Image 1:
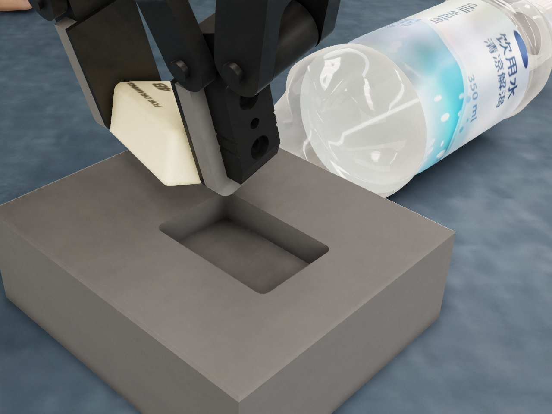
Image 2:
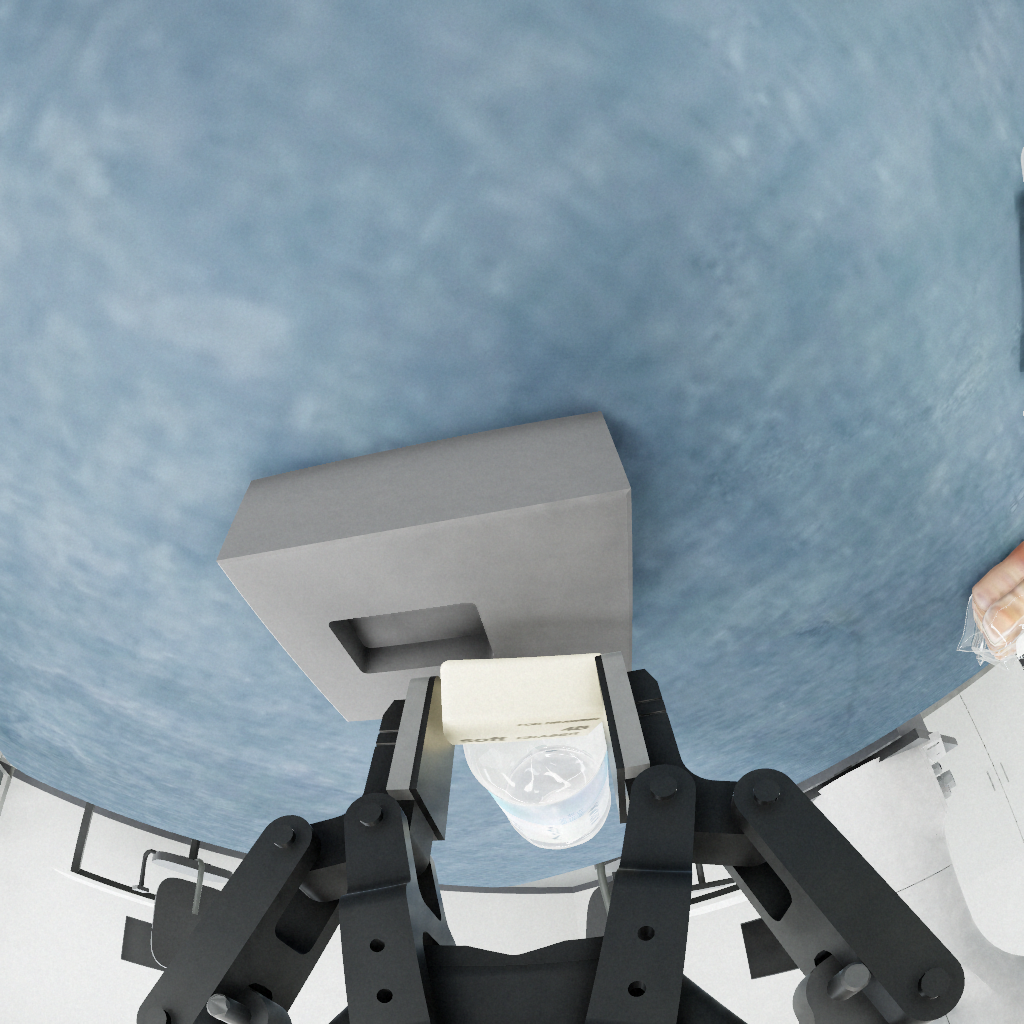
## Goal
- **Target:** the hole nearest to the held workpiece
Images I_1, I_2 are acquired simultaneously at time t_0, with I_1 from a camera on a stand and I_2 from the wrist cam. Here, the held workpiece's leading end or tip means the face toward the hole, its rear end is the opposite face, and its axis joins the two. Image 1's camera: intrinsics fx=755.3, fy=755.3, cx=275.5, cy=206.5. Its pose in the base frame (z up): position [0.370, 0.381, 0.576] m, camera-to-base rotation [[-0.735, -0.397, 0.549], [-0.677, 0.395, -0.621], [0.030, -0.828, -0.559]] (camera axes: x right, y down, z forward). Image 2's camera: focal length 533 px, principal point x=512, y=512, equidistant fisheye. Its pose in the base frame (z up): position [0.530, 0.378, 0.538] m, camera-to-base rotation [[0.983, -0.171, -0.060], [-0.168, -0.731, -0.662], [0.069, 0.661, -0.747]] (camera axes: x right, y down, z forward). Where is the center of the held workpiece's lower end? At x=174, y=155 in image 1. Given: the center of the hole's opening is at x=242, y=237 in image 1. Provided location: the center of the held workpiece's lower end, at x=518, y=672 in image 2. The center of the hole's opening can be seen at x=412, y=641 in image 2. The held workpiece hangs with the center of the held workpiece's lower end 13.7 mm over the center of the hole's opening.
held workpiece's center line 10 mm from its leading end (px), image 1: x=179, y=123
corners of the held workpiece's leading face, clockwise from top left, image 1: x=105, y=131, x=183, y=127, x=248, y=181, x=164, y=189
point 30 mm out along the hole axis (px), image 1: x=243, y=142
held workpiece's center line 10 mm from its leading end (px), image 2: x=522, y=709
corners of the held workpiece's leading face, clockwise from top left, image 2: x=440, y=657, x=605, y=649, x=582, y=683, x=441, y=690
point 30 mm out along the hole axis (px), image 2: x=408, y=739
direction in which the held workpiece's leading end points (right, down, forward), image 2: [-0.09, -0.81, 0.59]
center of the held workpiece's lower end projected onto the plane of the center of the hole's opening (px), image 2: x=514, y=630
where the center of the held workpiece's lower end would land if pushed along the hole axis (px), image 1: x=176, y=195
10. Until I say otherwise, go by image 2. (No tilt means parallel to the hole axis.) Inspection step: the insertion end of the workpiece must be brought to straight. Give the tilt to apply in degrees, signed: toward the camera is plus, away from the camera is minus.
-12°
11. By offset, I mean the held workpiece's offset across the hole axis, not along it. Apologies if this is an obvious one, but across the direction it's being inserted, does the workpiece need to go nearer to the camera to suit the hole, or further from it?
further
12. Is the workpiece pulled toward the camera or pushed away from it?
pulled
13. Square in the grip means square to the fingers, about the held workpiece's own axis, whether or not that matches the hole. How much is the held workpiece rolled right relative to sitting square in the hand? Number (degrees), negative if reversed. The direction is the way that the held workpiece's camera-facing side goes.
+15
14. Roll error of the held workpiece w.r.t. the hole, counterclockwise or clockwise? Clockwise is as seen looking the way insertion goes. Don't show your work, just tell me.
clockwise
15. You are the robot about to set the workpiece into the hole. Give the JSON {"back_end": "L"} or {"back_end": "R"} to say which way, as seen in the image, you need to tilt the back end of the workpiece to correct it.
{"back_end": "L"}
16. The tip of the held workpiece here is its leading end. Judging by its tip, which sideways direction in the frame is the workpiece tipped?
Left
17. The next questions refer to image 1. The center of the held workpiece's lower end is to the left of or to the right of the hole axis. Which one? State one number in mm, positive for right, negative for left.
-18.3
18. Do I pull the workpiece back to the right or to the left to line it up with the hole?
right
